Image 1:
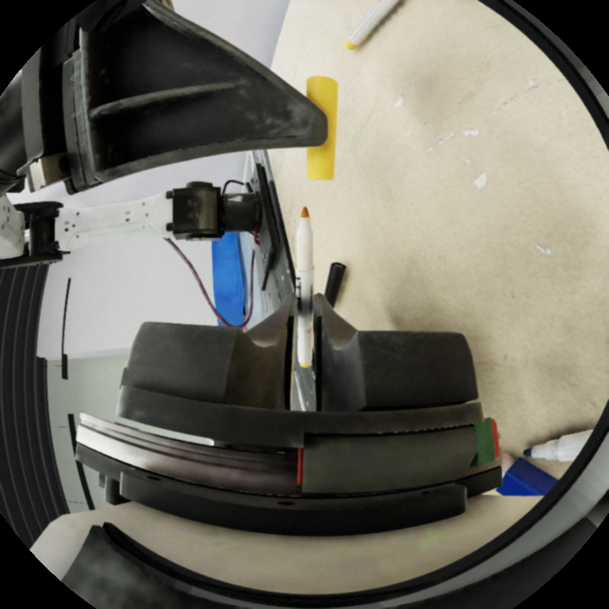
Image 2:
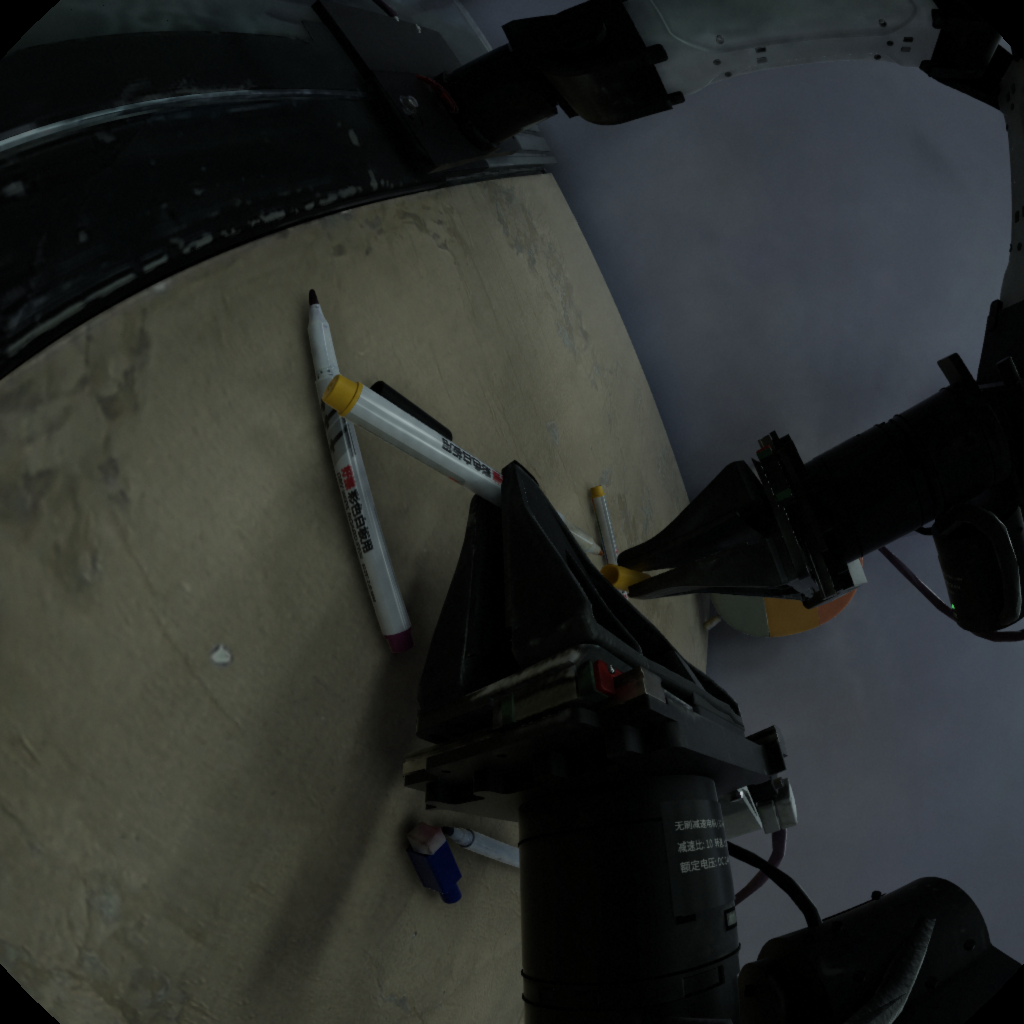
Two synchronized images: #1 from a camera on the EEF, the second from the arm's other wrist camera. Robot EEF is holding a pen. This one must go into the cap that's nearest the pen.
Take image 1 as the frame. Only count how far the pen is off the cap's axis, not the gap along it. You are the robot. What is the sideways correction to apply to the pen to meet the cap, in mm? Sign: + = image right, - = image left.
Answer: +6.3 mm

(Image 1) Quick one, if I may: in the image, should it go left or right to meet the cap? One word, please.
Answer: right

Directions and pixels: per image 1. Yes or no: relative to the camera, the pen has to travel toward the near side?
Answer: Yes

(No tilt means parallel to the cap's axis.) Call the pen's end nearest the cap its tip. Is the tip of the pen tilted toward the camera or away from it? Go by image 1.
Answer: toward

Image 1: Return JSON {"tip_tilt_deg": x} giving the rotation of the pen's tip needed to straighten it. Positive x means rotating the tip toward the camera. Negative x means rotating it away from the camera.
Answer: {"tip_tilt_deg": -11.9}
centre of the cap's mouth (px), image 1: (320, 178)
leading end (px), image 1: (305, 206)
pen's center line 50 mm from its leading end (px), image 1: (305, 288)
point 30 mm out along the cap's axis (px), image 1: (319, 246)
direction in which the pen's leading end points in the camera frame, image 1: [0.00, -0.67, -0.74]
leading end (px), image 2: (602, 554)
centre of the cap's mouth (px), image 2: (609, 575)
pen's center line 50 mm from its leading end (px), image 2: (528, 508)
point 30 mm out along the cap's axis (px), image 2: (575, 566)
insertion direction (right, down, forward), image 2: [0.63, 0.23, 0.74]
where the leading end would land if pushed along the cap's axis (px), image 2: (615, 558)
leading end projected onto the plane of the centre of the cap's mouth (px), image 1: (305, 176)

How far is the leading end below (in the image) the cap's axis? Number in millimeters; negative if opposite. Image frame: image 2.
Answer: -8.2

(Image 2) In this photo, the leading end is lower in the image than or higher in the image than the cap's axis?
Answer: higher
